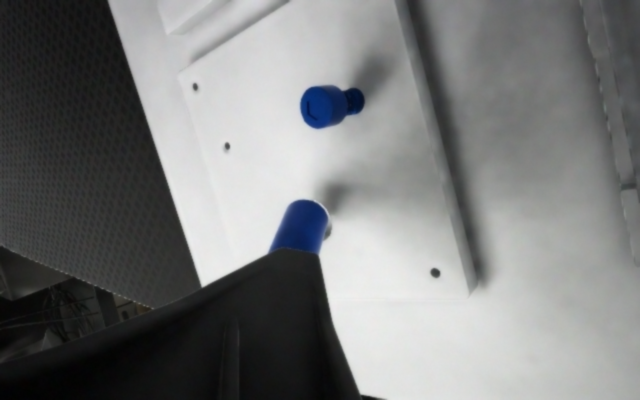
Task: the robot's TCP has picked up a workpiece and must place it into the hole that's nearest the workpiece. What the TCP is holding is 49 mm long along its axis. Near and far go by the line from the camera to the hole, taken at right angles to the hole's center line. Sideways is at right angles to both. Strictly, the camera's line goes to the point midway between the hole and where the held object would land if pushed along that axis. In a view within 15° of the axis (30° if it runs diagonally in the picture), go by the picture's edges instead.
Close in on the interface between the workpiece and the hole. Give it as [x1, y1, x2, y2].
[240, 140, 390, 290]
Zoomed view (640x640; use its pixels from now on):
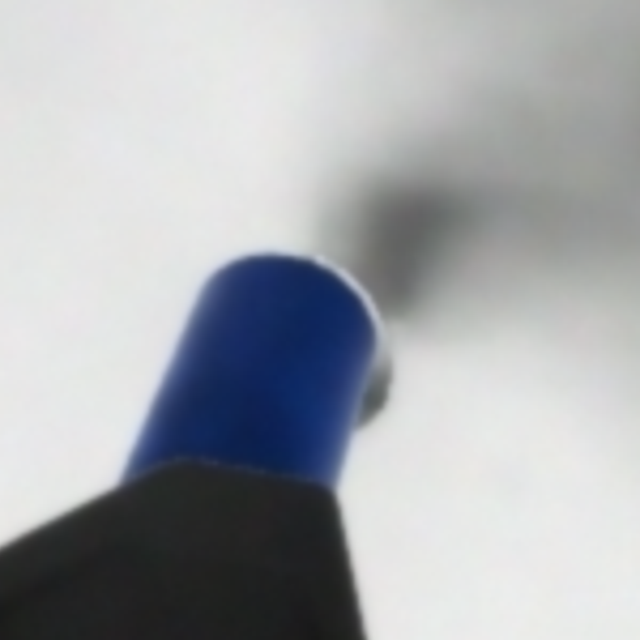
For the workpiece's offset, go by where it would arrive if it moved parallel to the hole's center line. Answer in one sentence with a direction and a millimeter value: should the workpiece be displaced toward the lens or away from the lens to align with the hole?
It should be displaced 6.4 mm away from the lens.
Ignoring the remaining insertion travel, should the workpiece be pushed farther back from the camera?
Yes.
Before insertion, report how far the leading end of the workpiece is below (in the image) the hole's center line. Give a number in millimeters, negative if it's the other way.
-2.5
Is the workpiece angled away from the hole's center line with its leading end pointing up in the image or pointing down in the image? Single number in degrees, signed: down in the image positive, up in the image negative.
-26
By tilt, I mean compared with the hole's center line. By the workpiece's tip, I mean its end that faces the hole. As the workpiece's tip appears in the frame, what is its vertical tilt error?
Tip tilted up
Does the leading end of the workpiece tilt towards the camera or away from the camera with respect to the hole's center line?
Away
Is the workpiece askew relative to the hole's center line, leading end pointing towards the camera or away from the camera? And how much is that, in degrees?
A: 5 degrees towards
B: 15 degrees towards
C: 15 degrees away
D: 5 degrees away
C
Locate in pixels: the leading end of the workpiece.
(284, 328)
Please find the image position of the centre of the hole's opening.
(314, 345)
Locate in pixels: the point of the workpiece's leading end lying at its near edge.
(353, 284)
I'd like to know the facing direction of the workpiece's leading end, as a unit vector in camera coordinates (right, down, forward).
[0.18, -0.55, 0.82]
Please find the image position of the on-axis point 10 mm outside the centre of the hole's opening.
(242, 380)
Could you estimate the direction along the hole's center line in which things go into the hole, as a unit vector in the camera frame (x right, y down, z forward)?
[0.61, -0.26, 0.75]
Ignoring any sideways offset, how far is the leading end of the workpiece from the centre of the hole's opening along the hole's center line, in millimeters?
9.2 mm
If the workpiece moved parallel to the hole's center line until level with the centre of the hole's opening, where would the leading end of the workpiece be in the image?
(350, 298)
